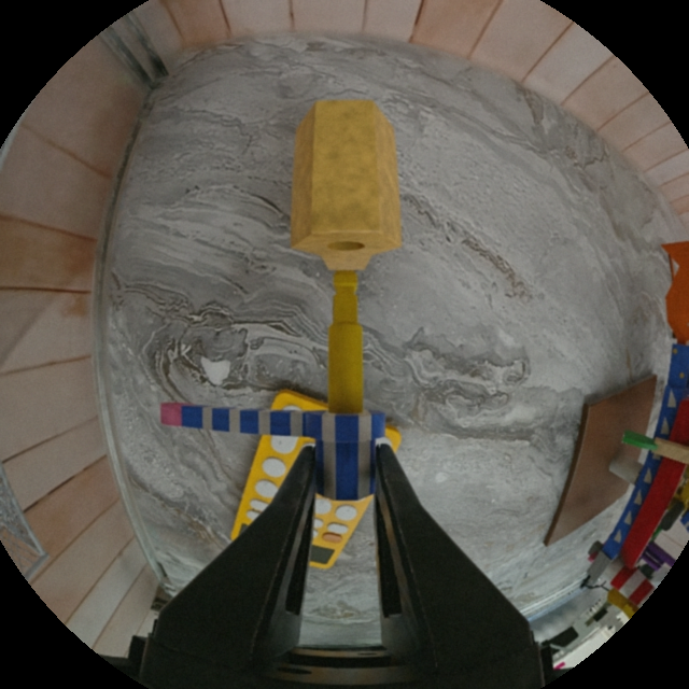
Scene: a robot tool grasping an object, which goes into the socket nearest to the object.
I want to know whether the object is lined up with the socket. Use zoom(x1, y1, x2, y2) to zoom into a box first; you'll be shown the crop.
zoom(270, 220, 470, 420)
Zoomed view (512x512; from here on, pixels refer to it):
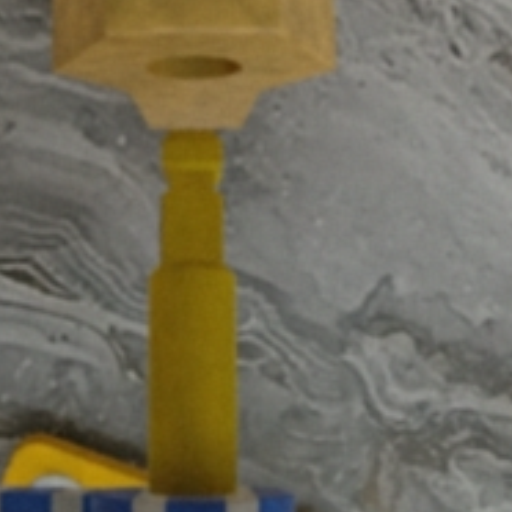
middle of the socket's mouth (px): x=193, y=68
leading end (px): x=191, y=136
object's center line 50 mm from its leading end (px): x=192, y=489
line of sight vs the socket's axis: 76.0°
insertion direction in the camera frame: [-0.01, -0.99, -0.12]
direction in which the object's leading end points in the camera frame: [0.00, -0.99, 0.16]
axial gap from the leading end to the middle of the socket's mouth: 11 mm
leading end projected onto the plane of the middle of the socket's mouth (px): x=191, y=63
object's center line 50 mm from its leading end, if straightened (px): x=193, y=469

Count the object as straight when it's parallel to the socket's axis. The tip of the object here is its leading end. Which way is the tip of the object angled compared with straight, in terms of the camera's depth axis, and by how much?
Away from the camera, 15.8°

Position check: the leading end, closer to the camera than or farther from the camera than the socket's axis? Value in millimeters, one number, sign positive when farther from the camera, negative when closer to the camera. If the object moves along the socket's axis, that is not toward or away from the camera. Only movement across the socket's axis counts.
-3

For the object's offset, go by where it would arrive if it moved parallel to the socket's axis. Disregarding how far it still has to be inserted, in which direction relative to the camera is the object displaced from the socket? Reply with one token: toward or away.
toward
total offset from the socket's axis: 3 mm
